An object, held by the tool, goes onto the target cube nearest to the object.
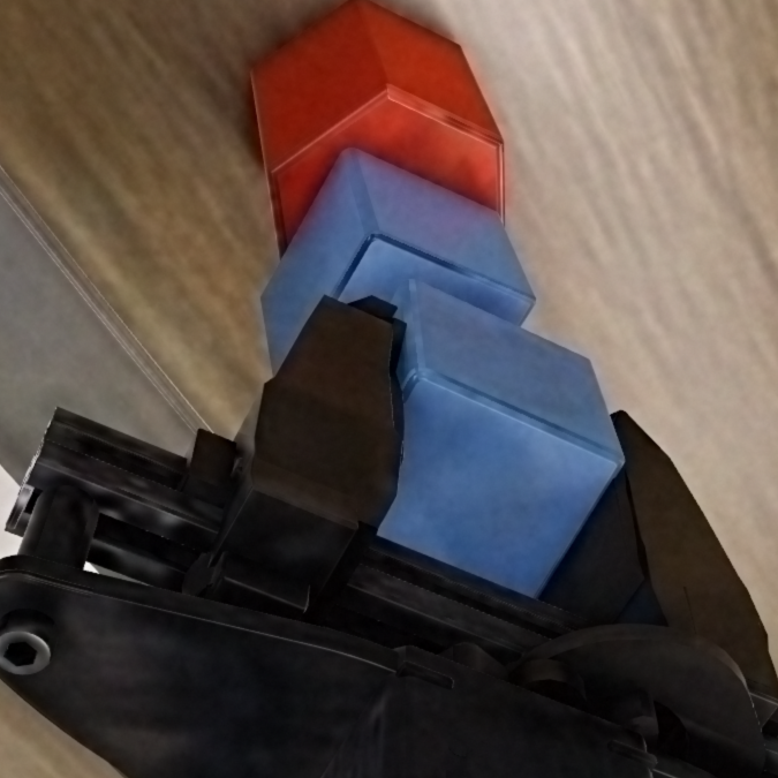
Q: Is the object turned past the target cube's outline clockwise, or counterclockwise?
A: counterclockwise
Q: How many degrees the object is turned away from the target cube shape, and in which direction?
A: 2° counterclockwise
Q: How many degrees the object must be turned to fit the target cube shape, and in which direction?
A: 2° clockwise
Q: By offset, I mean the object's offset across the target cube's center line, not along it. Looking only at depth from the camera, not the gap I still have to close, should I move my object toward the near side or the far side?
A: Toward the near side.
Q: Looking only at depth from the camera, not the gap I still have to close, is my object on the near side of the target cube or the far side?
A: It's on the far side.
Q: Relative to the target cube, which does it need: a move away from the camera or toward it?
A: toward
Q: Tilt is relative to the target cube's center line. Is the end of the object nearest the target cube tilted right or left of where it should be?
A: right
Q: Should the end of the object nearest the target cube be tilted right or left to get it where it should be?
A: left
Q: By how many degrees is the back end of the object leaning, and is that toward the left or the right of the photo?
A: 4°, toward the left.
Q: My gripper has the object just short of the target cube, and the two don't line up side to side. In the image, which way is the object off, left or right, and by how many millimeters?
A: Right, 3.8 mm
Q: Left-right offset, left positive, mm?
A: -3.8 mm
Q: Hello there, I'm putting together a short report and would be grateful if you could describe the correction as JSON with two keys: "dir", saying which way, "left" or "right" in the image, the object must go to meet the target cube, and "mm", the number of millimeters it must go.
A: {"dir": "left", "mm": 3.8}
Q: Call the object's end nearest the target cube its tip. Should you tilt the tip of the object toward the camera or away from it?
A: toward
